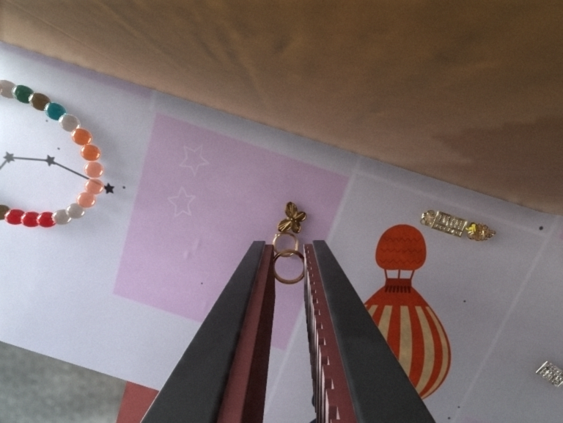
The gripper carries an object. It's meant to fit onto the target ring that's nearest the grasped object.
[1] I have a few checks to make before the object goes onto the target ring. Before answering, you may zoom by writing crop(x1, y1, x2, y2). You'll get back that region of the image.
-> crop(230, 200, 330, 300)
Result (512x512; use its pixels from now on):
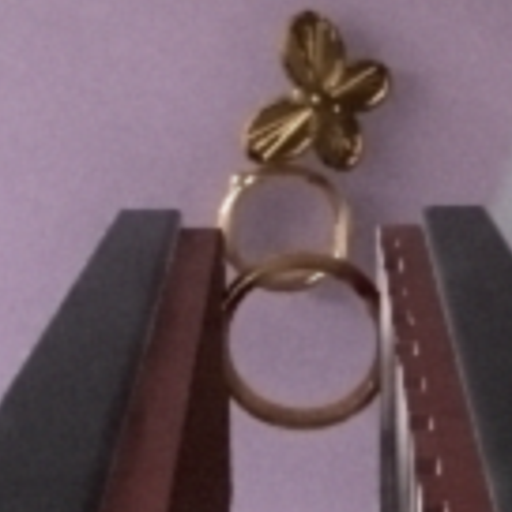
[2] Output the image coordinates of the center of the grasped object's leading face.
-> (307, 332)
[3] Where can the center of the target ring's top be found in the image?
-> (280, 229)
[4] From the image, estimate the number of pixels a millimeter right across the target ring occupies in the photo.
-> 10.6
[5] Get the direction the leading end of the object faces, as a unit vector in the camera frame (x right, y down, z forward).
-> [0.03, -0.15, 0.99]
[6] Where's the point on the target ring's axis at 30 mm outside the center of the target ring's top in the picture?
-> (270, 344)
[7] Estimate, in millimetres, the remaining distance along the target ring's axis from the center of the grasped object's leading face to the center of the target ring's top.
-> 33.2 mm
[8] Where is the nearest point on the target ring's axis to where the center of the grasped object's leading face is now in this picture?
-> (269, 360)
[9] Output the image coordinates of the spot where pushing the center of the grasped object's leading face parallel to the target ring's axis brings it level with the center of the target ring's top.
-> (308, 208)
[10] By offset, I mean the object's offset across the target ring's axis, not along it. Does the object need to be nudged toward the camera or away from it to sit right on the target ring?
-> Away from it
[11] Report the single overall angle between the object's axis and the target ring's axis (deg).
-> 0 degrees
